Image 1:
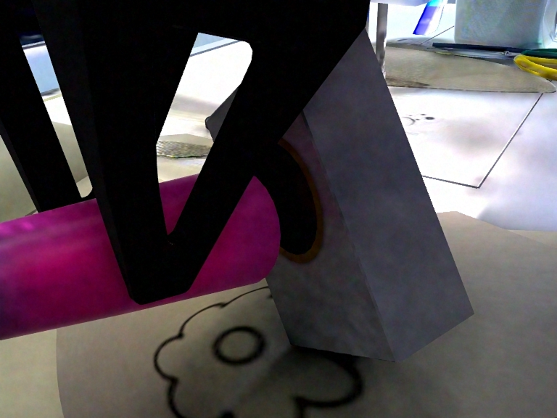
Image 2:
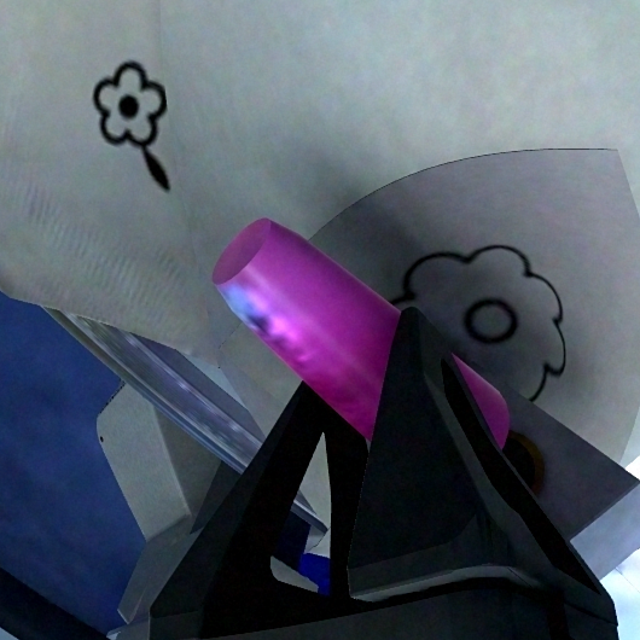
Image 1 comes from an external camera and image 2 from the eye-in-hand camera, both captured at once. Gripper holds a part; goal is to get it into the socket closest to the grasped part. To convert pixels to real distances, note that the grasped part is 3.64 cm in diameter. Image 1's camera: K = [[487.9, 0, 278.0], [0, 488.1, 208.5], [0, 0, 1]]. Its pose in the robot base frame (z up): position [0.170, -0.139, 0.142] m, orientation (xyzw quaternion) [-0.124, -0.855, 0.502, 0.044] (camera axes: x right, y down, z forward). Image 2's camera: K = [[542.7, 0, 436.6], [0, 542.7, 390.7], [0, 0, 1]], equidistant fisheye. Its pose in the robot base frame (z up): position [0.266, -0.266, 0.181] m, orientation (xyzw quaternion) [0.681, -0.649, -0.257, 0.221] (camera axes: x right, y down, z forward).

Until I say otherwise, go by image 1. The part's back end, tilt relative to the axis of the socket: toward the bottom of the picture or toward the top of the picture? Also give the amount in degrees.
6 degrees up
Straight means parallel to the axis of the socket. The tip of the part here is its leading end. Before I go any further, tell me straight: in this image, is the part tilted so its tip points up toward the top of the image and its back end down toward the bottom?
No
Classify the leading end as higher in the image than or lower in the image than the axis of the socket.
lower
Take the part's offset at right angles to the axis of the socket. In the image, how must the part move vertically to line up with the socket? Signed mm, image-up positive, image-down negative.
+3.1 mm
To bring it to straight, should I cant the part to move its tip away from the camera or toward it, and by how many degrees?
Tip toward the camera, 20°
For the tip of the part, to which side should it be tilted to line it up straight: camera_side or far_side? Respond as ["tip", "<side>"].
["tip", "camera_side"]
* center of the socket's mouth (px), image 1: (280, 199)
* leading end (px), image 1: (235, 226)
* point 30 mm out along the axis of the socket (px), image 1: (196, 230)
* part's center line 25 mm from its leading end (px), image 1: (167, 242)
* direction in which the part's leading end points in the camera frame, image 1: [0.66, -0.14, 0.74]
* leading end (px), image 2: (453, 433)
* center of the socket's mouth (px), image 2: (475, 477)
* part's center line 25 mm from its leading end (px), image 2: (406, 393)
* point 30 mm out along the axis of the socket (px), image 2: (446, 408)
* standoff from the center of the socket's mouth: 18.0 mm
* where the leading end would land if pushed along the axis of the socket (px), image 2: (469, 472)
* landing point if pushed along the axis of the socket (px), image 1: (283, 208)
